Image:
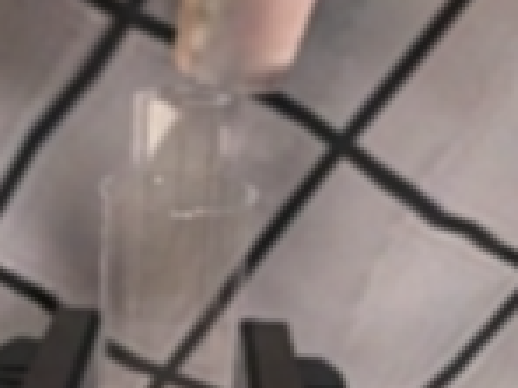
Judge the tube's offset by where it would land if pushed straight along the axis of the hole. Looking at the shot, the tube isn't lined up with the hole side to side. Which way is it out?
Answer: Left
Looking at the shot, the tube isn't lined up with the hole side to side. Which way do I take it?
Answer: Right
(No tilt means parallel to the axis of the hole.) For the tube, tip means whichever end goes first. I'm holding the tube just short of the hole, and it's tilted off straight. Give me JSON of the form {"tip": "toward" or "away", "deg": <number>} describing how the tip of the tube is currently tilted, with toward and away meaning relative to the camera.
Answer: {"tip": "away", "deg": 11.0}
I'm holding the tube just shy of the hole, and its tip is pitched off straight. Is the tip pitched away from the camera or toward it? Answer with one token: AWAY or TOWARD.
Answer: AWAY
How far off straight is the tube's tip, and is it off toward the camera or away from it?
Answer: 11.0°, away from the camera
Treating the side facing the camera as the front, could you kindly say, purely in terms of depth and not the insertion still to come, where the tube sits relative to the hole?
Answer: In front of it
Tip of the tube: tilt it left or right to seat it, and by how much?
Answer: Right by 9.4°
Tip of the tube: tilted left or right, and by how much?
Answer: Left by 9.4°
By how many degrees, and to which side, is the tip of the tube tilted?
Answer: 9.4° to the left
